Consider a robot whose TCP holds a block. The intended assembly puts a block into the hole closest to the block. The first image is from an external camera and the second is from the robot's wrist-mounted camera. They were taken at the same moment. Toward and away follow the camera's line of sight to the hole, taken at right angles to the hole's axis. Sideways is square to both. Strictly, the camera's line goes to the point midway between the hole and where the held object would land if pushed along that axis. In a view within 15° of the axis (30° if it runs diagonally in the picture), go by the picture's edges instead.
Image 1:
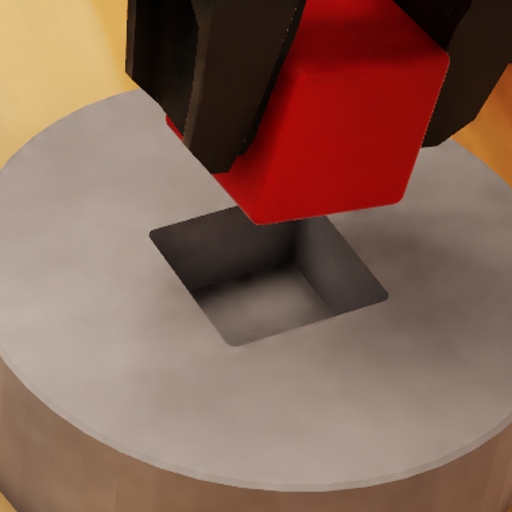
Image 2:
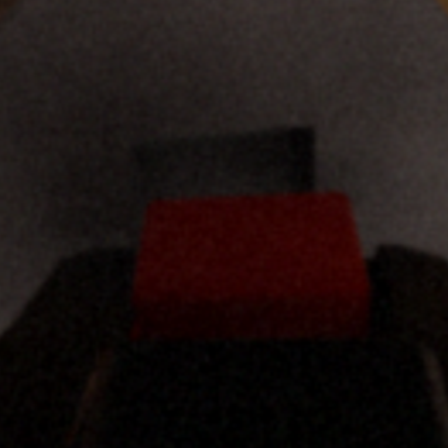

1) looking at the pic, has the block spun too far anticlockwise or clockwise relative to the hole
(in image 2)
anticlockwise
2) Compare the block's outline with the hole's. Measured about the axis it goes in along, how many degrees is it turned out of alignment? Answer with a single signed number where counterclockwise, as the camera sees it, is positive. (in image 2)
+2 degrees
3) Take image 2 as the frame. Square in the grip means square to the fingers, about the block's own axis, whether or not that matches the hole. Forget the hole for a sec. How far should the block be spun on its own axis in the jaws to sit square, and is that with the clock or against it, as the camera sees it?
3 degrees with the clock
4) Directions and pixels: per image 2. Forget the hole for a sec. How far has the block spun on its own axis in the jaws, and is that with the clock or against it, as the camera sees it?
3 degrees against the clock
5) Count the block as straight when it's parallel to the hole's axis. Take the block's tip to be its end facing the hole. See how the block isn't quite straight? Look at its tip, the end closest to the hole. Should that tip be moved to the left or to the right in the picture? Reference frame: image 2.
Left
